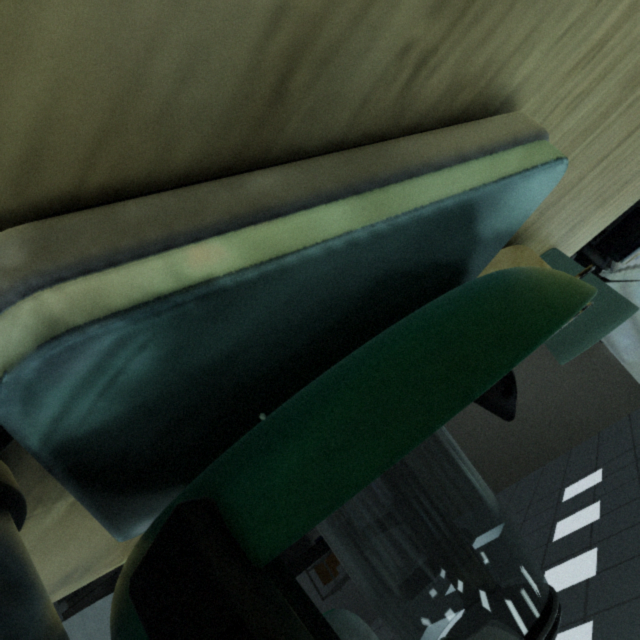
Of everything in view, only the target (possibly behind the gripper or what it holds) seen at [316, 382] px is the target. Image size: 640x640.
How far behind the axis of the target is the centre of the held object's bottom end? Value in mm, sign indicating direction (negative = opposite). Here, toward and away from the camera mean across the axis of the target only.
+24.8
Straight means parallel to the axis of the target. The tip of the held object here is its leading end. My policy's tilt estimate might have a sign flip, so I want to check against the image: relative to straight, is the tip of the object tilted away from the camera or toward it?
The tip is tilted toward the camera.
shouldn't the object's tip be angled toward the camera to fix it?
no
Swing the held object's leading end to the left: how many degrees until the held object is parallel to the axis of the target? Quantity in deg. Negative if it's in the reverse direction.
-1
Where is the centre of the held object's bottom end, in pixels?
[333, 410]
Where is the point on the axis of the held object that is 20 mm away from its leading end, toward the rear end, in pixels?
[365, 454]
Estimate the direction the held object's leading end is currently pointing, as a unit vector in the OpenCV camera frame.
[-0.59, -0.75, 0.29]
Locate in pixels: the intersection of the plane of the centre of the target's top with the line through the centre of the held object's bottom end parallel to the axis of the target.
[323, 395]
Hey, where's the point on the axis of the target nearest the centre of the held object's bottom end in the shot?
[328, 399]
